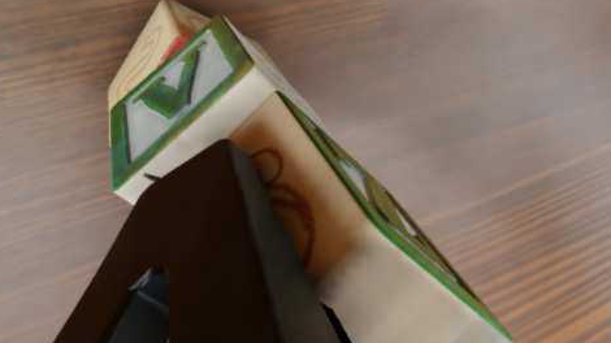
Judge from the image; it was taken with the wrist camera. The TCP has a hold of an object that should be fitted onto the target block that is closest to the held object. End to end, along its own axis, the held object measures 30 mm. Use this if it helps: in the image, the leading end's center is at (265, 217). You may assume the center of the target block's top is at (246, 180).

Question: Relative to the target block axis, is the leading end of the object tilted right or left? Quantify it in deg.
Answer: left, 1 degree

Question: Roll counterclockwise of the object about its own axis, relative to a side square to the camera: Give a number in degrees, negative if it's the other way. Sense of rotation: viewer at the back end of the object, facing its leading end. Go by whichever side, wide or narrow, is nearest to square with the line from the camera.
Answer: 22

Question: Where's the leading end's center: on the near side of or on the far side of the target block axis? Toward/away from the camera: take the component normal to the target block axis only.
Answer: near side

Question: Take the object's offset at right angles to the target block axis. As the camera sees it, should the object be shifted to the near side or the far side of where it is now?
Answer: the far side

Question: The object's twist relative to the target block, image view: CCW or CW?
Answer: CCW

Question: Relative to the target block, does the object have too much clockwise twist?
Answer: No.
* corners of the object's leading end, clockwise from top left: (105, 248), (273, 84), (390, 192), (258, 329)
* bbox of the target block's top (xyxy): [109, 64, 358, 280]
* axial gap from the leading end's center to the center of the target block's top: 13.2 mm
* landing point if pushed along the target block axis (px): (244, 168)
